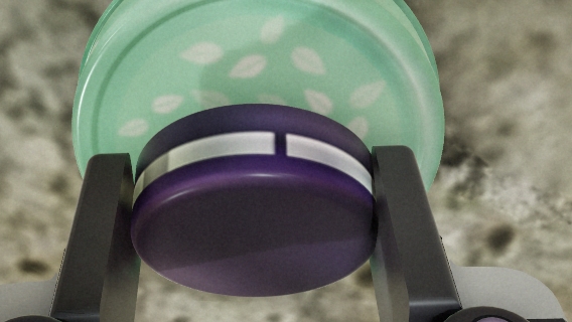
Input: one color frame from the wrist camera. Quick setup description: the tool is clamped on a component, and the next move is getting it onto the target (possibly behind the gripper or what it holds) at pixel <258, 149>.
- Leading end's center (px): (255, 175)
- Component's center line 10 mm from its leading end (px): (255, 227)
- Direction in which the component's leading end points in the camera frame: [-0.01, -0.84, 0.55]
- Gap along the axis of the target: 12.6 mm

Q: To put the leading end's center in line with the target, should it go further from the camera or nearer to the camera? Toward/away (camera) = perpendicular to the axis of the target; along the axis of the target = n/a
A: Further

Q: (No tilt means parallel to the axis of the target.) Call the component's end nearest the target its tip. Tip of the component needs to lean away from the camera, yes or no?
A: Yes

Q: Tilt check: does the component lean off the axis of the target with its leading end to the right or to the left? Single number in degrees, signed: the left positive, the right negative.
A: +1
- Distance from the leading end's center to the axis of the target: 2.9 mm
